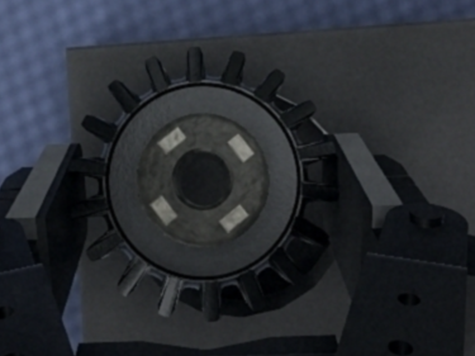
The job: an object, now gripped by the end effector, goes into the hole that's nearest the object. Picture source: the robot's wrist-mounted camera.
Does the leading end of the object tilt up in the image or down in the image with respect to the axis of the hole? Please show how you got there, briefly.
Leading end at (203, 182)
20 mm back along its center line: (202, 179)
If it were straight, that would be at (197, 195)
The difference has a component of 15.9 px up in the image
At about 5.29 px/mm, that's 15.9 / 5.29 = 3.0 mm
Its tail end leans asin(3.0 / 20) = 9° that way, so its leading end points down in the image
Answer: down

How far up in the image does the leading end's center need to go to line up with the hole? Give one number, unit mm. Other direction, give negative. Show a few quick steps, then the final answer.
Leading end at (203, 182), hole at (233, 200)
Gap along the axis ≈ 10.4 mm
Pushed straight in, it lands at (206, 176)
Its miss has a component of 23.4 px up in the image
Scale that way ≈ 4.34 px/mm
Offset = 23.4 / 4.34 = 5.4 mm
Answer: -5.4

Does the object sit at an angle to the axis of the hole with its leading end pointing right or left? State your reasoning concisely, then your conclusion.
Leading end at (203, 182)
20 mm back along its center line: (202, 179)
If it were straight, that would be at (197, 195)
The difference has a component of 5.6 px right
At about 5.25 px/mm, that's 5.6 / 5.25 = 1.1 mm
Its tail end leans asin(1.1 / 20) = 3° that way, so its leading end points left
Answer: left
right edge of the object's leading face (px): (324, 183)
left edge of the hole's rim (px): (119, 199)
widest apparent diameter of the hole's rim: 232 px
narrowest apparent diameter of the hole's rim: 226 px
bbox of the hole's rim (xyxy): [121, 85, 349, 317]
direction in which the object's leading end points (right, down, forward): [0.02, 0.18, 0.98]
